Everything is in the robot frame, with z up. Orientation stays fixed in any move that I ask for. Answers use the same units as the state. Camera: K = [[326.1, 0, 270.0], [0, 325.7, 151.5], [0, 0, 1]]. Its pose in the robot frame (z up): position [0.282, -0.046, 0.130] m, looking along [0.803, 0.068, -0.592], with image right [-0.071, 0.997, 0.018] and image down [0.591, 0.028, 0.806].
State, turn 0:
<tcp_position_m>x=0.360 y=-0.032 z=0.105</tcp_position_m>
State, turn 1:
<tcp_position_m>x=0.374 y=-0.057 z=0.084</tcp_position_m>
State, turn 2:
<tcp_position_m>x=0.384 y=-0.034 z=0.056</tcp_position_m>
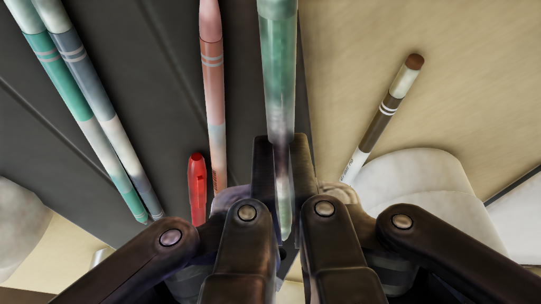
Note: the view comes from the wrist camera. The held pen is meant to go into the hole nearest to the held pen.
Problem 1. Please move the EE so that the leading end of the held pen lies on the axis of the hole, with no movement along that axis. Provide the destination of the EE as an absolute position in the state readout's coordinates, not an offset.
x=0.384 y=-0.034 z=0.059

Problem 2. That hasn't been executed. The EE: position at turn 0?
x=0.360 y=-0.032 z=0.105
